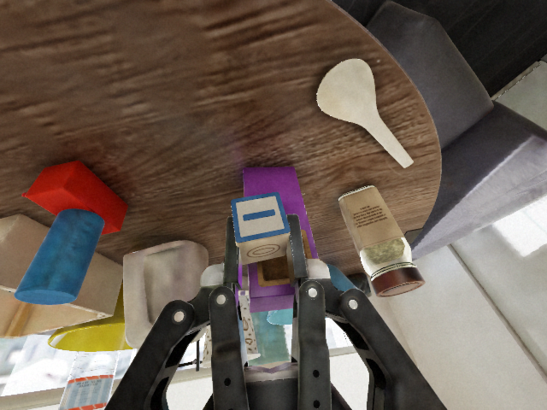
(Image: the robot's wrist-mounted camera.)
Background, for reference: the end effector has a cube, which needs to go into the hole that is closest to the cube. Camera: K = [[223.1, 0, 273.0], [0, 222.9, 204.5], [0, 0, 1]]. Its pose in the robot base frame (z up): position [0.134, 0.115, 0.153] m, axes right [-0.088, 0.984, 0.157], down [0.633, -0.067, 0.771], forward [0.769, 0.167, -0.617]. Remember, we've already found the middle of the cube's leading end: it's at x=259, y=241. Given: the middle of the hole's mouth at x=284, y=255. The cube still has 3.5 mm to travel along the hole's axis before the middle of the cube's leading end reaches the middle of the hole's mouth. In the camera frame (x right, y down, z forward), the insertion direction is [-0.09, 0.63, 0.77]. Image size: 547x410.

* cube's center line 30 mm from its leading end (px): x=257, y=214
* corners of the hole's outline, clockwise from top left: x=259, y=236, x=301, y=233, x=312, y=276, x=263, y=281
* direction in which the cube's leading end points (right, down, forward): [-0.02, 0.63, 0.77]
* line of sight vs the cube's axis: 30 deg
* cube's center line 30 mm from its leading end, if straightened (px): x=261, y=214
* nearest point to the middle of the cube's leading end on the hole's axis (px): x=284, y=252
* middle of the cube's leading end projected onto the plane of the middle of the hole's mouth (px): x=259, y=243
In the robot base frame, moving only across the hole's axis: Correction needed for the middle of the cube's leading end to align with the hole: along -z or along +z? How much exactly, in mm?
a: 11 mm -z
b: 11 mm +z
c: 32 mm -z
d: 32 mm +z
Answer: b
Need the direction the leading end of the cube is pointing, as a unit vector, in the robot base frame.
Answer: [1.00, 0.07, 0.01]
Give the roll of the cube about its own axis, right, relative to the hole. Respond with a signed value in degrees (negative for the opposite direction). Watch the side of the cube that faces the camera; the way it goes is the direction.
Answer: 5
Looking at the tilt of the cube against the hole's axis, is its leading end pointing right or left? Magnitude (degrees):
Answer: right, 4 deg
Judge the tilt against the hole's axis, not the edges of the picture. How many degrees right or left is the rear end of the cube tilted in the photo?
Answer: 4° left.
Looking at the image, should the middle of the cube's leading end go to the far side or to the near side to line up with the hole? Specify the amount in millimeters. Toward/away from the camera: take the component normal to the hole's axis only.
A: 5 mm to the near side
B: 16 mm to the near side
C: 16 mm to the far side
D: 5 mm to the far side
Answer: A
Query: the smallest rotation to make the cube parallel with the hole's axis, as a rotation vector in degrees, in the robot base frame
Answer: [0, 0, -4]
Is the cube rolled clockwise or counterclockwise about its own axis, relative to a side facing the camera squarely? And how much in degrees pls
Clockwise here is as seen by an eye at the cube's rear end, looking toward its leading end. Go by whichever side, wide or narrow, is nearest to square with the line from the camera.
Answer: counterclockwise, 7 deg
